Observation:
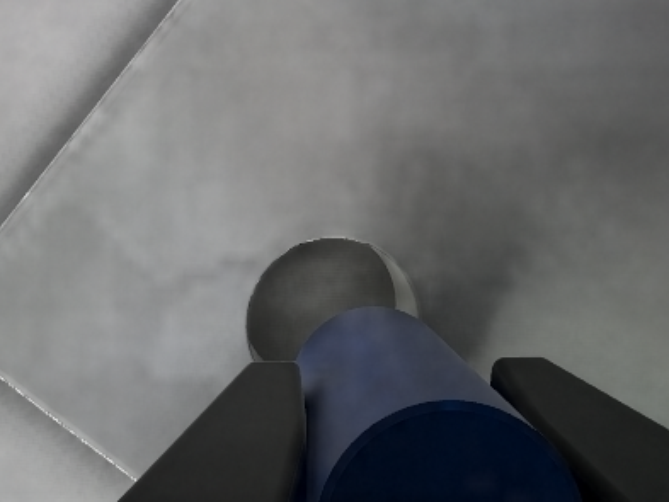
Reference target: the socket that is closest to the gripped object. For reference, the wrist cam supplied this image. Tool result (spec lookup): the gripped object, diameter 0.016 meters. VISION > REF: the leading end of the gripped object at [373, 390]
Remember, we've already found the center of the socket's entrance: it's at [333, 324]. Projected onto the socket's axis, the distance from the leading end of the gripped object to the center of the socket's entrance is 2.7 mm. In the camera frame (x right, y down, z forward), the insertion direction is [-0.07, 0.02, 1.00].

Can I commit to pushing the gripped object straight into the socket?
No. Swing the gripped object's tail end 3° to the right, pivoting on its leading end. Shift the gripped object 3.5 mm to the left and 5.9 mm toward the top of the picture. Then slide it straight in.
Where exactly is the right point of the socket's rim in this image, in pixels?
[419, 323]
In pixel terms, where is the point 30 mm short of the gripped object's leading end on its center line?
[411, 464]
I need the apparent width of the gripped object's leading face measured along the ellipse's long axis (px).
170 px
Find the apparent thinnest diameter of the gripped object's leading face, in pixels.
167 px
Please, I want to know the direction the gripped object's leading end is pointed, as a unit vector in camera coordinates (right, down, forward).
[-0.01, 0.05, 1.00]
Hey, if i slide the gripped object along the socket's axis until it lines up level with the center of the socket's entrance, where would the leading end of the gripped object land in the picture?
[369, 384]
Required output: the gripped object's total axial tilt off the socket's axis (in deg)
4°
